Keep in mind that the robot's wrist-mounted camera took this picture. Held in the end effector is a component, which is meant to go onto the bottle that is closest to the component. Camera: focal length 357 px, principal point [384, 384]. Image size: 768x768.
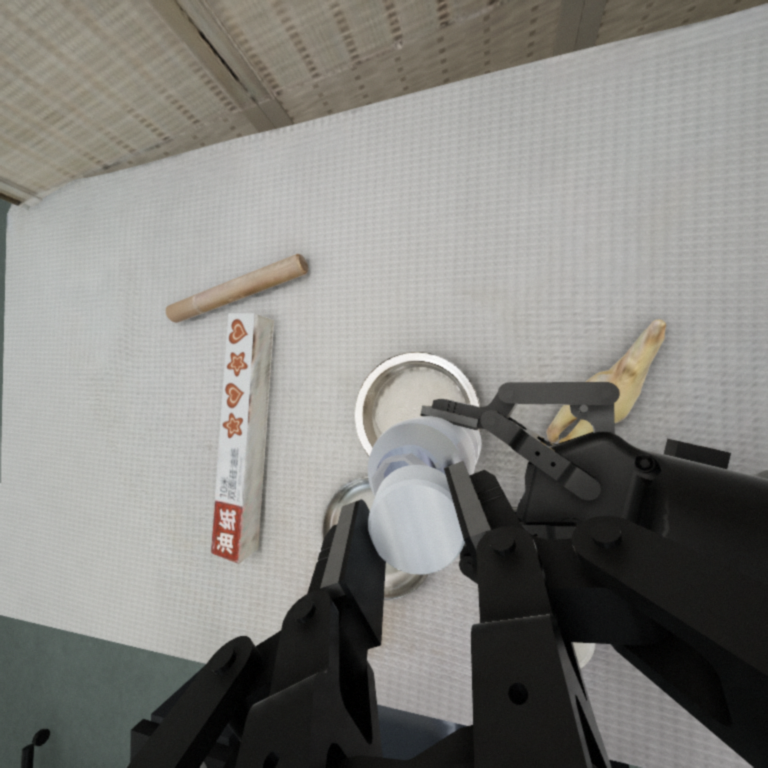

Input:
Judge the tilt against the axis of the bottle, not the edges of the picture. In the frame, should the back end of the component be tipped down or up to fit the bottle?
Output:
up

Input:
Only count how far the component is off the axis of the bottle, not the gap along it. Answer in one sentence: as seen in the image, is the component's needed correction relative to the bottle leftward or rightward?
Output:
Its needed correction is leftward.

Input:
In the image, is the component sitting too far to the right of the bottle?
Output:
Yes

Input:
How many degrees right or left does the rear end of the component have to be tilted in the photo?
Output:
10° left.

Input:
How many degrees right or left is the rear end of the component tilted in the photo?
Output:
10° right.
